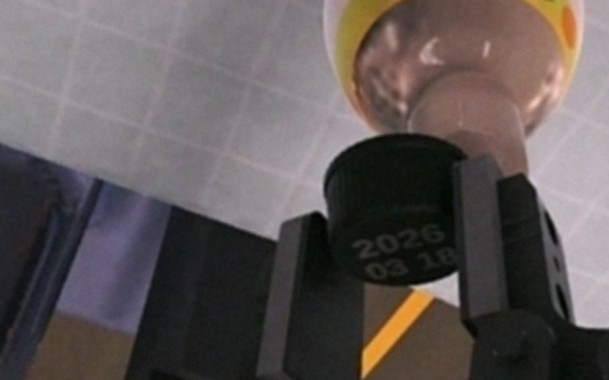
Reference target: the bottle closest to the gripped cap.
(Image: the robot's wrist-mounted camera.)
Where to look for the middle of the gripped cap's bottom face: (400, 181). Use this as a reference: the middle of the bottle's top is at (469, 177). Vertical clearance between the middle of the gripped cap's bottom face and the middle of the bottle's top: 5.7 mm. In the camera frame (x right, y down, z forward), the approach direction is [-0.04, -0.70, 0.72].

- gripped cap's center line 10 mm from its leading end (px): (403, 223)
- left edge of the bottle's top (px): (408, 180)
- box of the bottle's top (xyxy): [409, 129, 527, 220]
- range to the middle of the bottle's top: 17.6 cm
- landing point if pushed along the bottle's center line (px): (400, 163)
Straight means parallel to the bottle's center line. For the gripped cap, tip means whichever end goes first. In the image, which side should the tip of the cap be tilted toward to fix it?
Right
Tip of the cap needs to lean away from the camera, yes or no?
Yes
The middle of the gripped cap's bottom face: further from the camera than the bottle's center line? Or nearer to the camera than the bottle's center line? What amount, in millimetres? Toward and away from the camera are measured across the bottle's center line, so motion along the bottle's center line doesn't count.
5 mm nearer
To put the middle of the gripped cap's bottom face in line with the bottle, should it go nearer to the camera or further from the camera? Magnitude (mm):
5 mm further
